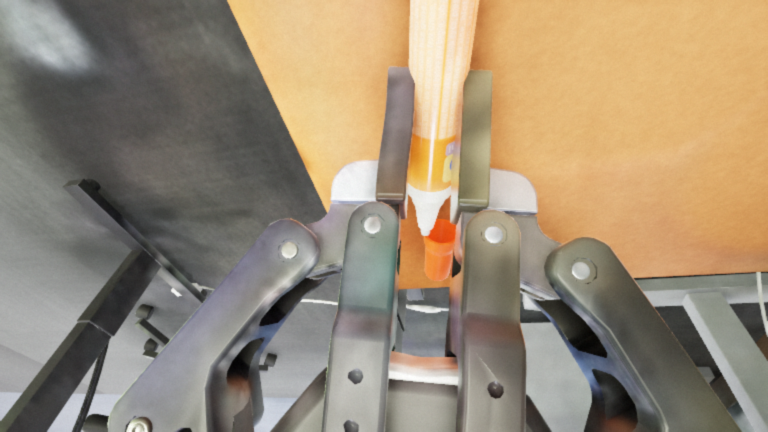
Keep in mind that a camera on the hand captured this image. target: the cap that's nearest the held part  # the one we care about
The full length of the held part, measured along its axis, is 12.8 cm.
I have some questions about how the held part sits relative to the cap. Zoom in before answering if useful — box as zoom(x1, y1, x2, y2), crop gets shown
zoom(360, 190, 460, 290)
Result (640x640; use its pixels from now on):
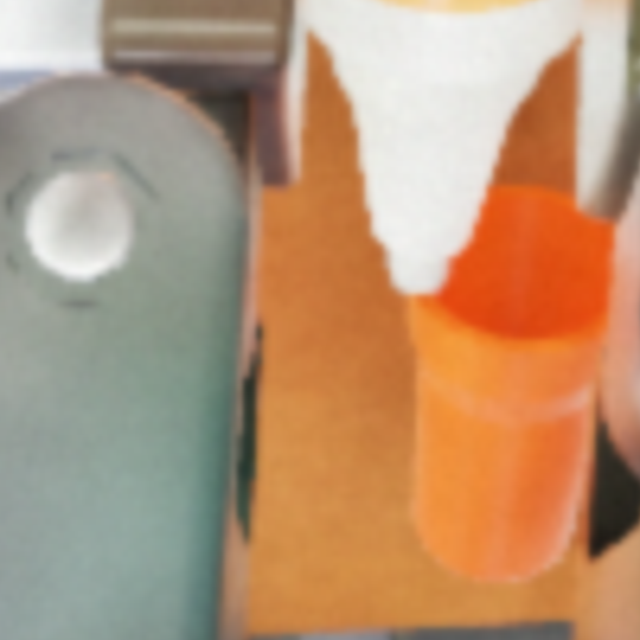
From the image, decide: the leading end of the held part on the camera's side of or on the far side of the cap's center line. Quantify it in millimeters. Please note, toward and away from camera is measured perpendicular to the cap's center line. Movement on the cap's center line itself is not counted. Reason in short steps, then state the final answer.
Leading end at (417, 280), cap at (521, 265)
Gap along the axis ≈ 4.1 mm
Pushed straight in, it lands at (414, 324)
Its miss has a component of 69.2 px towards the camera
Scale that way ≈ 11.57 px/mm
Offset = 69.2 / 11.57 = 6.0 mm
=> Camera's side, 6.0 mm
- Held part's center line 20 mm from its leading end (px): (437, 40)
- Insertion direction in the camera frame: [0.04, 0.71, 0.70]
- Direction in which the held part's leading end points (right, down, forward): [0.03, 0.70, 0.71]
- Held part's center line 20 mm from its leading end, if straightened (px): (433, 37)
